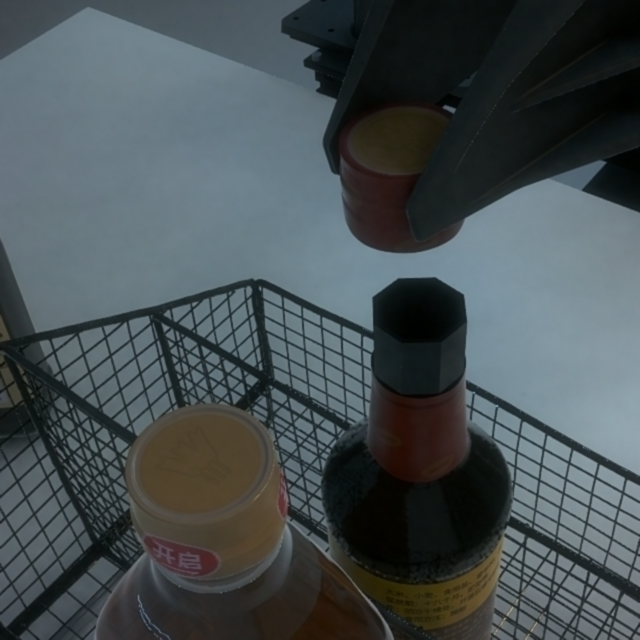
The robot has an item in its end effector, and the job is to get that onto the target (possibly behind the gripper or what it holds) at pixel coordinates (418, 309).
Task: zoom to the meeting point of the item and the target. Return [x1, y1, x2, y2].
[240, 10, 610, 380]
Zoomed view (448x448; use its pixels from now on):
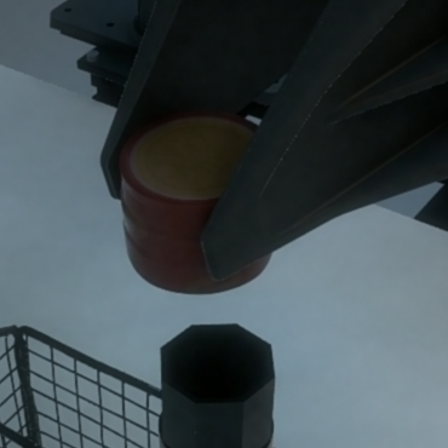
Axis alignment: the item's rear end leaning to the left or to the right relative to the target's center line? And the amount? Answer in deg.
1.2° left
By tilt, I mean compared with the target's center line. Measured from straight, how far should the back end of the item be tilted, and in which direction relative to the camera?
2.2°, away from the camera
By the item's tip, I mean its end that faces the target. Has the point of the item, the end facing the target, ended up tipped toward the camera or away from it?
Away from it
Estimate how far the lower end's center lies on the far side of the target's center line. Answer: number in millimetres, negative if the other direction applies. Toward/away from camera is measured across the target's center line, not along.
8.0
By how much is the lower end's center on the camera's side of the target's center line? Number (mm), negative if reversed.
-8.0
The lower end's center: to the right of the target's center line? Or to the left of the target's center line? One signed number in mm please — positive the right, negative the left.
-3.7
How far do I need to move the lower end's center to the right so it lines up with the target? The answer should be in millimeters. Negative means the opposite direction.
3.7
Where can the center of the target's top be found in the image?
[216, 362]
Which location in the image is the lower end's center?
[200, 249]
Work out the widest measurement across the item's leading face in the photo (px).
148
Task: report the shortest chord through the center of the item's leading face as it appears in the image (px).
98
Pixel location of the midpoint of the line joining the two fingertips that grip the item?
[159, 220]
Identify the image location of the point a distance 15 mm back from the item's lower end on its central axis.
[199, 193]
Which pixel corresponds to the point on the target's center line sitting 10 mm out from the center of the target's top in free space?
[217, 329]
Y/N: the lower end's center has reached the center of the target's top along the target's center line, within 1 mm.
no
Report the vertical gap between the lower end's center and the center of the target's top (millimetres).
26.0
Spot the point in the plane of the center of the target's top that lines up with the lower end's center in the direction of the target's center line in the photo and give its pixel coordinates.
[200, 337]
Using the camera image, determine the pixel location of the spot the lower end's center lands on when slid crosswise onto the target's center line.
[217, 273]
